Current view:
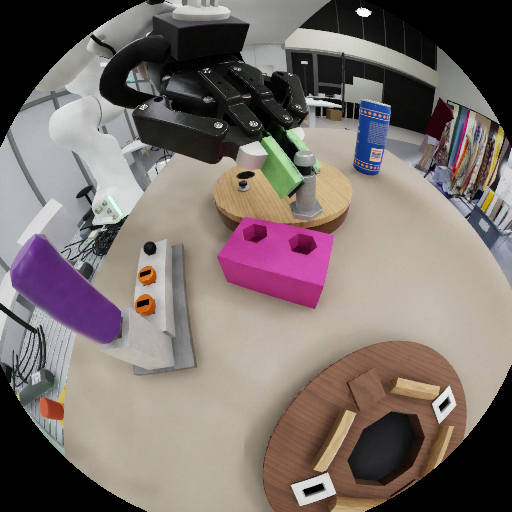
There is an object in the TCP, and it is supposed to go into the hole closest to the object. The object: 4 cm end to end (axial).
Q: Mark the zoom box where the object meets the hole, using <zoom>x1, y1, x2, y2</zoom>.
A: <zoom>200, 120, 370, 290</zoom>
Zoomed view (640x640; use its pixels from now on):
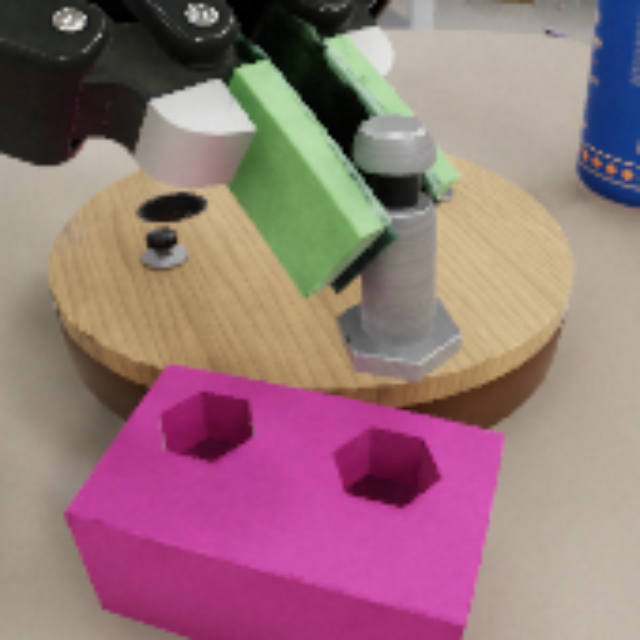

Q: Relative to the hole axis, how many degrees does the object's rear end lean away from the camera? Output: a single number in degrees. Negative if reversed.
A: -1.7

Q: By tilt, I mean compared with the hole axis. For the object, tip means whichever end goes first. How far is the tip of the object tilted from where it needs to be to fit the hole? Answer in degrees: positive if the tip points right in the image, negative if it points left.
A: +3.5°

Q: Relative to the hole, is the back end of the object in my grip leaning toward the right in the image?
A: No

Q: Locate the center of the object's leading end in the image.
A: [398, 346]

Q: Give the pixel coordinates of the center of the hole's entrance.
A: [386, 465]

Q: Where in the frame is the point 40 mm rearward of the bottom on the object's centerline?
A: [393, 125]

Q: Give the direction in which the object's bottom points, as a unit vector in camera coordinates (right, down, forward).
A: [0.17, 0.63, 0.76]

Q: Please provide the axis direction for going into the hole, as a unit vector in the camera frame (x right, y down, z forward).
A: [0.10, 0.64, 0.76]

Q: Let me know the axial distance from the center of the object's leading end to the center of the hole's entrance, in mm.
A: 29.7 mm

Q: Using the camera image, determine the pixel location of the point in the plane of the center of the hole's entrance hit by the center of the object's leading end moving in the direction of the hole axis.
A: [386, 465]

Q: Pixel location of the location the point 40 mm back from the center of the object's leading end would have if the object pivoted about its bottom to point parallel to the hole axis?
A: [411, 123]
